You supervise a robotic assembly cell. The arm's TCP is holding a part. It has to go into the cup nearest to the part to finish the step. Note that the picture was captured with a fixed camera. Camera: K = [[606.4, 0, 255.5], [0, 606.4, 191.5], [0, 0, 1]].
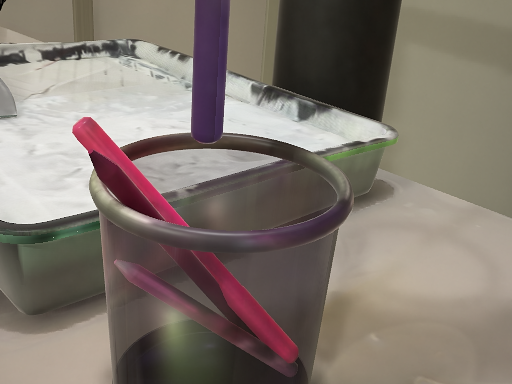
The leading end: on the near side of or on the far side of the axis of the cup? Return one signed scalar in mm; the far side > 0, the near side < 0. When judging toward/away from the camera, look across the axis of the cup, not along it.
3.8
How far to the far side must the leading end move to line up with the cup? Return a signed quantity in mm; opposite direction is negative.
-3.8
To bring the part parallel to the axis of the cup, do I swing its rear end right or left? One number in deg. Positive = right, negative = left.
-1
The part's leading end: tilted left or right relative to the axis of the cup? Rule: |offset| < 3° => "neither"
neither
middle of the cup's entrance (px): (224, 173)
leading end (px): (206, 140)
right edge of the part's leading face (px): (220, 141)
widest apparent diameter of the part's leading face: 29 px
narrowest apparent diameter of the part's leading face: 10 px
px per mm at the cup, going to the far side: 1.1
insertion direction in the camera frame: [-0.07, 0.91, 0.41]
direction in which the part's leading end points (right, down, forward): [-0.08, 0.91, 0.41]
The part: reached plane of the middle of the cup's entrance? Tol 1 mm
no
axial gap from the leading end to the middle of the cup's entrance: 10.7 mm
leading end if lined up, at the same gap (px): (225, 145)
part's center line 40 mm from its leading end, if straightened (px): (211, 24)
